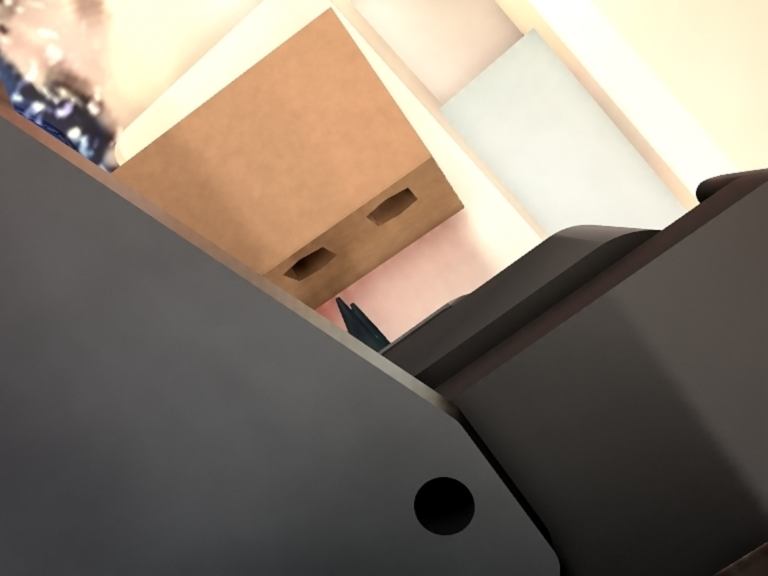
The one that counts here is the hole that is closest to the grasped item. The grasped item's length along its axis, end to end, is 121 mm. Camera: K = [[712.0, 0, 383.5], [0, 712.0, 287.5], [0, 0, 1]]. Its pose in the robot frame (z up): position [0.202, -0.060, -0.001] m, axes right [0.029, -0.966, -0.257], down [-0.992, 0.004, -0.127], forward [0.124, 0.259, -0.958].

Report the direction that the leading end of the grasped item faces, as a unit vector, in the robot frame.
[0.82, 0.57, 0.01]
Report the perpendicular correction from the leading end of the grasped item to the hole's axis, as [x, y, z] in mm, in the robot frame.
[-1.6, 2.4, -2.4]
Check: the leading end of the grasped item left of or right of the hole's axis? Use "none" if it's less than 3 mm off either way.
none
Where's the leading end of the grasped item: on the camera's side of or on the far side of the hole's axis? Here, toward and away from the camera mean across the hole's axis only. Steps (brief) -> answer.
Leading end at (344, 300), hole at (310, 264)
Gap along the axis ≈ 12.1 mm
Pushed straight in, it lands at (317, 255)
Its miss has a component of 4.3 px towards the camera
Scale that way ≈ 1.48 px/mm
Offset = 4.3 / 1.48 = 2.9 mm
So: Camera's side
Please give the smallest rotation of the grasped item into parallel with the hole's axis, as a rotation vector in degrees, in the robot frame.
[0, 0, -1]
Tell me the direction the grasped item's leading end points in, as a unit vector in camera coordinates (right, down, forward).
[-0.53, -0.82, 0.24]
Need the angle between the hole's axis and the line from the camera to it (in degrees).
71°
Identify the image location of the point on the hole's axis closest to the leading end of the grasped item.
(337, 309)
